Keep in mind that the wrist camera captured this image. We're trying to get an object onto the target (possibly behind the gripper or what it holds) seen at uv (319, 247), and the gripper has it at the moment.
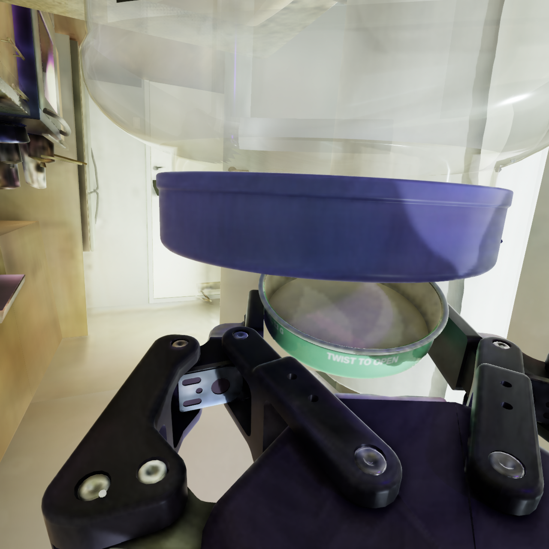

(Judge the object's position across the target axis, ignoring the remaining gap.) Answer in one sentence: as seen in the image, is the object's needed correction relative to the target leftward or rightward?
Its needed correction is leftward.
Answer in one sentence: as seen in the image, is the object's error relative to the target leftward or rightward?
Its error is rightward.
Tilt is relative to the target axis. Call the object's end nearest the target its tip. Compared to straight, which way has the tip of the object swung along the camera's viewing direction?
Toward the camera
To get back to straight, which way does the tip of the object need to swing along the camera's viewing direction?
Away from the camera
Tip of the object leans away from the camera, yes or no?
No
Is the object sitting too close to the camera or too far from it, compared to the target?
Too far
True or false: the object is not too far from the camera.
False
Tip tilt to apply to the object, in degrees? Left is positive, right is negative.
+3°
